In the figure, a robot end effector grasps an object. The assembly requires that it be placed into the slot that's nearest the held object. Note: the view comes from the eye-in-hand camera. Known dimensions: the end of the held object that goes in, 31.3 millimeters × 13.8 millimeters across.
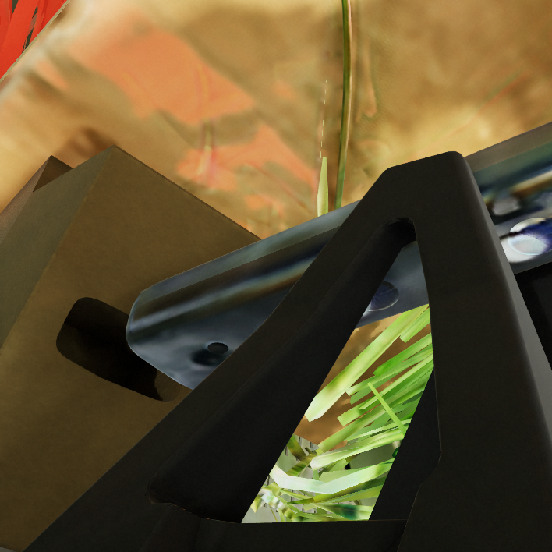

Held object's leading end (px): (152, 348)
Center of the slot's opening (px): (127, 351)
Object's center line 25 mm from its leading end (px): (257, 317)
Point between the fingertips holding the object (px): (473, 218)
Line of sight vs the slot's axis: 27°
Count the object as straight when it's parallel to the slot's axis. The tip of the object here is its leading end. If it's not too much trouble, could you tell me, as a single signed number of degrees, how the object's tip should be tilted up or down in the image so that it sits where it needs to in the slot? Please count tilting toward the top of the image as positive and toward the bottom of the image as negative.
+4°
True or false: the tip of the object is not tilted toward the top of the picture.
True
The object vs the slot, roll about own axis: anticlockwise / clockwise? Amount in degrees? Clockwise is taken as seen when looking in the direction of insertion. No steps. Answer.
1° clockwise
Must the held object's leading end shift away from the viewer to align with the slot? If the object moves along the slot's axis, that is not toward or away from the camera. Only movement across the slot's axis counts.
Yes
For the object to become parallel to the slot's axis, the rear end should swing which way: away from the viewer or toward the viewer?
Toward
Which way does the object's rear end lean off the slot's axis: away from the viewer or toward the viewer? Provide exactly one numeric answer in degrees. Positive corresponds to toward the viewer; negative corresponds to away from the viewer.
-25
